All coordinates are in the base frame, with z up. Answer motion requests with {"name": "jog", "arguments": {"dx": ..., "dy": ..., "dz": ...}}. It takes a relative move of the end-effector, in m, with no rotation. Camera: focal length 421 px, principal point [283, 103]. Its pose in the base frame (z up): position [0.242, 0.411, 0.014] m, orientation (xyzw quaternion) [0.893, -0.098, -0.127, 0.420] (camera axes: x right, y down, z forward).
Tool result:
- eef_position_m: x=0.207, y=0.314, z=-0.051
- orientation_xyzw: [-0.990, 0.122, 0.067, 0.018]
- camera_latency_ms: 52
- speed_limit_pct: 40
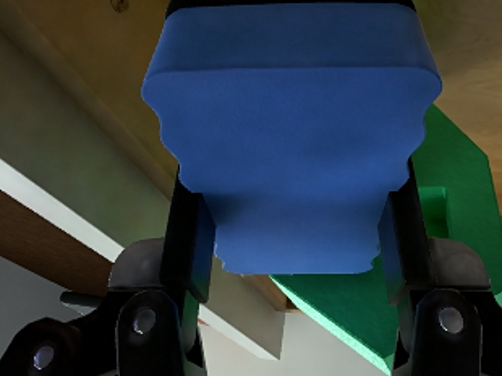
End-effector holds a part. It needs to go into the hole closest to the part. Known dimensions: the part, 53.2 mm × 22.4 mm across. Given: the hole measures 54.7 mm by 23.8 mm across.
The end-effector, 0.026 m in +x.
{"name": "jog", "arguments": {"dx": 0.026, "dy": 0.000, "dz": 0.000}}
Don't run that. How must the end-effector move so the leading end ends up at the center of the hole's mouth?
{"name": "jog", "arguments": {"dx": 0.028, "dy": -0.017, "dz": -0.020}}
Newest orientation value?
[-0.990, 0.122, 0.067, 0.018]
